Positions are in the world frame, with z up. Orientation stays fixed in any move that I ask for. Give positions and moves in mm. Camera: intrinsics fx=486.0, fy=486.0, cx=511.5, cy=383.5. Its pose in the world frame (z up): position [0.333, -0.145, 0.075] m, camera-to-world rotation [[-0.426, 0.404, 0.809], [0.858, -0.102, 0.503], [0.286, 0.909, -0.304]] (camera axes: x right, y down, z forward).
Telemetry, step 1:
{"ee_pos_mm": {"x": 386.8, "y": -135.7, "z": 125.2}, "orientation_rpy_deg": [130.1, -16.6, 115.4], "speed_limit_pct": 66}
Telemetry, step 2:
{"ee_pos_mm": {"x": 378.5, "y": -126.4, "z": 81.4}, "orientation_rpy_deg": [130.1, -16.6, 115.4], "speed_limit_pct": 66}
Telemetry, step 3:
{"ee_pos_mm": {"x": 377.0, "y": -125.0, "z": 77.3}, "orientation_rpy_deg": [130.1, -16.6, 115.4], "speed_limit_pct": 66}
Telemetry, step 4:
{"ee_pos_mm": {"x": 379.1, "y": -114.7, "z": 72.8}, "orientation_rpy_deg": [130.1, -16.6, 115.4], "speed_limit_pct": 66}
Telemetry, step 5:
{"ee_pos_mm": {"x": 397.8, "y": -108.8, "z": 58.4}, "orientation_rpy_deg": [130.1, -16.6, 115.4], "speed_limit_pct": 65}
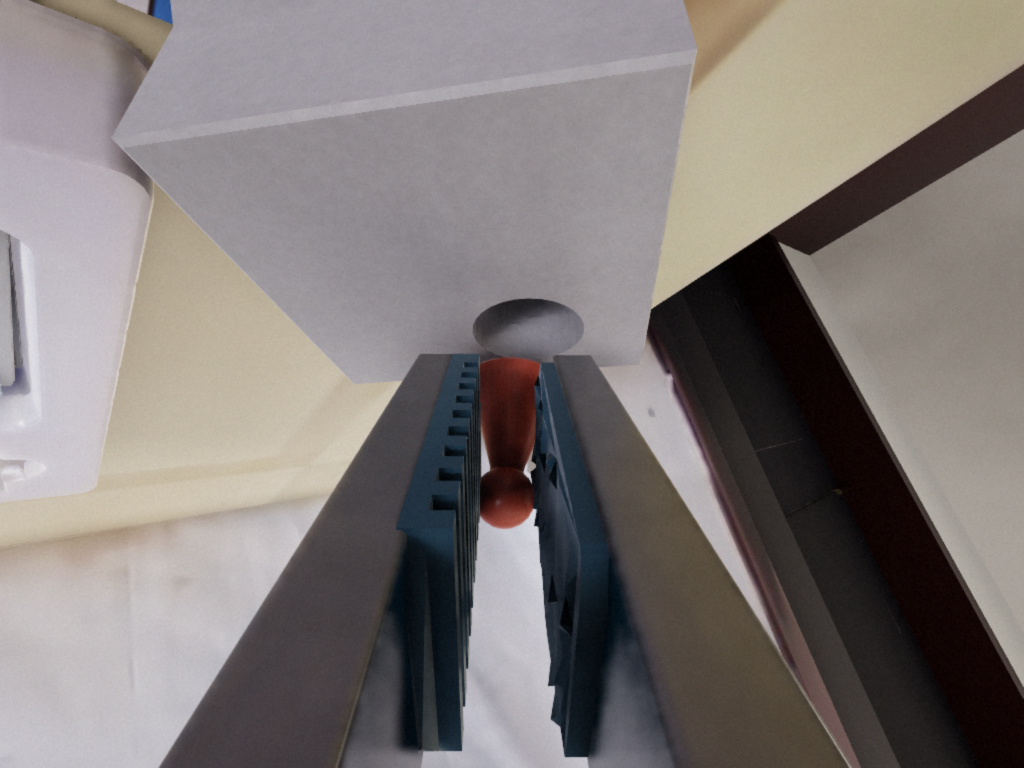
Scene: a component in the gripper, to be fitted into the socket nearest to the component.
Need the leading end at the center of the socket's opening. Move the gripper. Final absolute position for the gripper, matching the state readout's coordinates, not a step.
{"x": 388.5, "y": -109.1, "z": 53.5}
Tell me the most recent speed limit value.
65%
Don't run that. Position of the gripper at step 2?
{"x": 378.5, "y": -126.4, "z": 81.4}
